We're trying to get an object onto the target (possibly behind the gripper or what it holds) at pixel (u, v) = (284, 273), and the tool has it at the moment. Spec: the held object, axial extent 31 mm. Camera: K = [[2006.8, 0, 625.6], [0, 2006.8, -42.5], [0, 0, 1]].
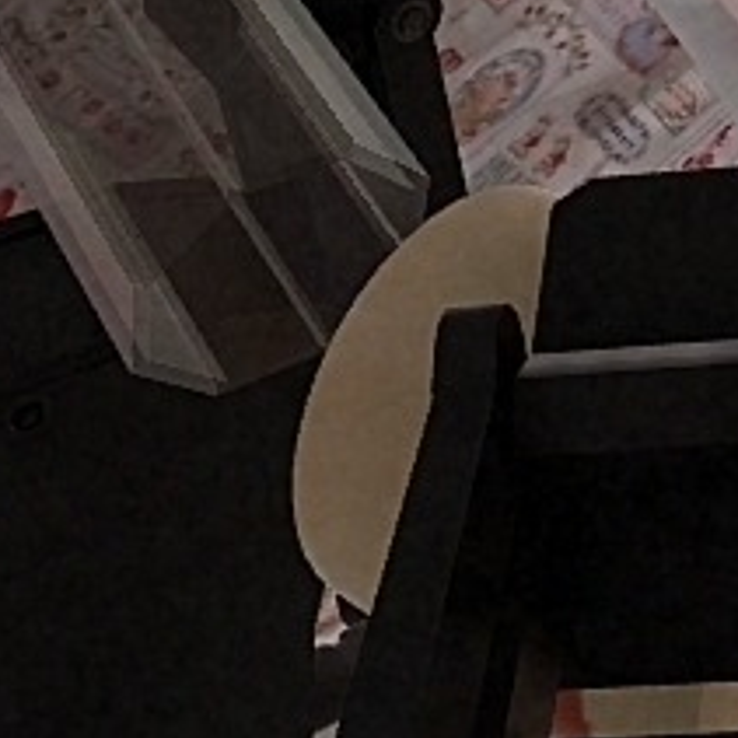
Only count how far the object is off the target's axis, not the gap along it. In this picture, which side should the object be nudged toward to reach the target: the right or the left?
It should be nudged toward the left.
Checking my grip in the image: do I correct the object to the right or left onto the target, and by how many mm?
Left, 5.4 mm
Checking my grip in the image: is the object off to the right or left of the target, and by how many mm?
Right, 5.4 mm
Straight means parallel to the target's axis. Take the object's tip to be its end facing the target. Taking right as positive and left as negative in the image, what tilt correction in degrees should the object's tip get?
21°
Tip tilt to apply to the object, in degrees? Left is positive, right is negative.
-21°
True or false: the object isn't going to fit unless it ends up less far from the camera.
True
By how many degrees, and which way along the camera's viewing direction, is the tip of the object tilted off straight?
10° away from the camera
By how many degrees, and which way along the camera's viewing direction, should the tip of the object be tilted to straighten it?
10° toward the camera
